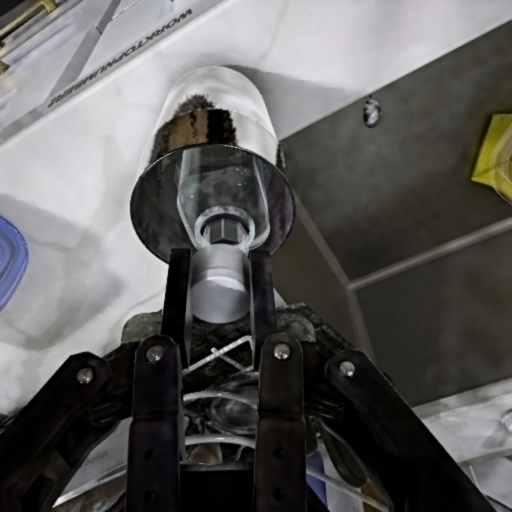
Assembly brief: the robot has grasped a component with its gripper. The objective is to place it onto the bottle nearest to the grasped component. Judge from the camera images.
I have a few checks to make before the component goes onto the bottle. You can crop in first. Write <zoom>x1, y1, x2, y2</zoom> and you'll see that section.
<zoom>120, 210, 250, 340</zoom>
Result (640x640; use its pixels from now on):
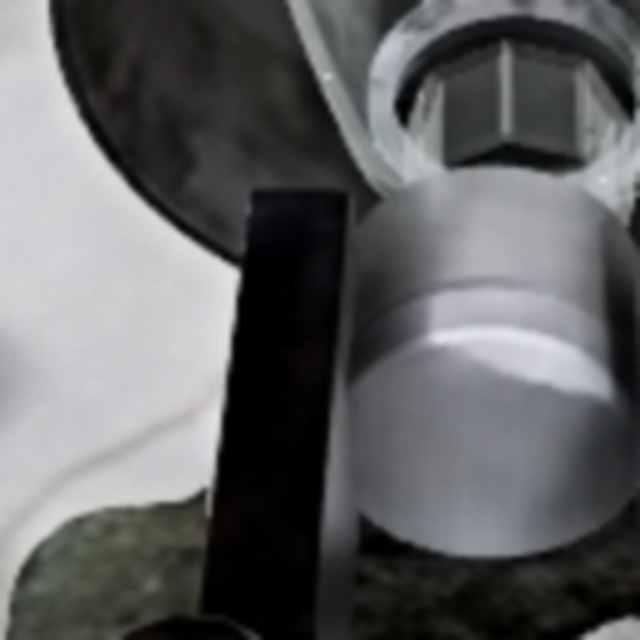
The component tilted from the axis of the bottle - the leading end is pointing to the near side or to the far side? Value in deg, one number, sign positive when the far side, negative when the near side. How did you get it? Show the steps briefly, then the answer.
If it were straight, the component would be seen about 44° from end-on
It's seen about 42° from end-on
Its back end leans 44 - 42 = 2° to the near side, so its leading end points to the far side
Answer: 2
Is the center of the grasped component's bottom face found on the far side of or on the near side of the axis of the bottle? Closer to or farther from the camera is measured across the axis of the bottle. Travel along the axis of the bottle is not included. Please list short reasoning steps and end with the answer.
Leading end at (492,278), bottle at (517,216)
Gap along the axis ≈ 3.4 mm
Pushed straight on, it lands at (492,248)
Its miss has a component of 31.3 px to the far side
Scale that way ≈ 9.39 px/mm
Offset = 31.3 / 9.39 = 3.3 mm
Answer: far side
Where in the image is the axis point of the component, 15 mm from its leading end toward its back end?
(490,416)
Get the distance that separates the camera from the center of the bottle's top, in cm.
18.1 cm
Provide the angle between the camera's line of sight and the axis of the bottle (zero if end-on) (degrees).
42°
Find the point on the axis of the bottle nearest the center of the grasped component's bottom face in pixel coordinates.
(518,247)
